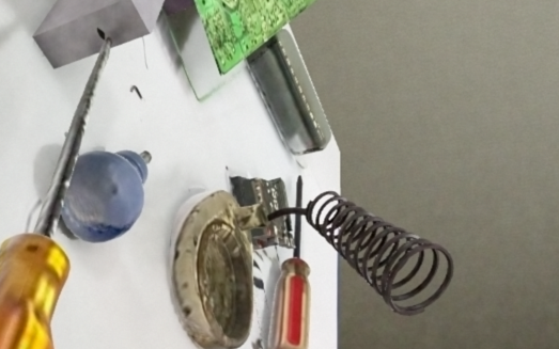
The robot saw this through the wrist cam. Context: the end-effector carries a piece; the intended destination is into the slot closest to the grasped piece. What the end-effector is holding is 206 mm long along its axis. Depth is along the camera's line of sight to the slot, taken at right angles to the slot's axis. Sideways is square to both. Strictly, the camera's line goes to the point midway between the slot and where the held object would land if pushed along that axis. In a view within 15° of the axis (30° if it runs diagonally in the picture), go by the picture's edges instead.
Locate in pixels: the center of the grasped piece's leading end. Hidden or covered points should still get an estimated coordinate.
(110, 38)
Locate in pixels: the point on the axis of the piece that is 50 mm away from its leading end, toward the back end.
(88, 97)
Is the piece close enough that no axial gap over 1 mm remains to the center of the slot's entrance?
Yes
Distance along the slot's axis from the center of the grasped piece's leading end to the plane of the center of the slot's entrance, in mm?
0.4 mm
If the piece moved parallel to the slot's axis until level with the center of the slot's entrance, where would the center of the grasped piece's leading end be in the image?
(110, 38)
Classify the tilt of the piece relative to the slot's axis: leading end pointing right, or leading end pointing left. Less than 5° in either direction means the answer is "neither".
neither
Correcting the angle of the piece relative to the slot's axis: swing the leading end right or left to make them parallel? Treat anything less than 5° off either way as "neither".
neither
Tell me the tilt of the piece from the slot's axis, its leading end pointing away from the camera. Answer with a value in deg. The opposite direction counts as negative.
9
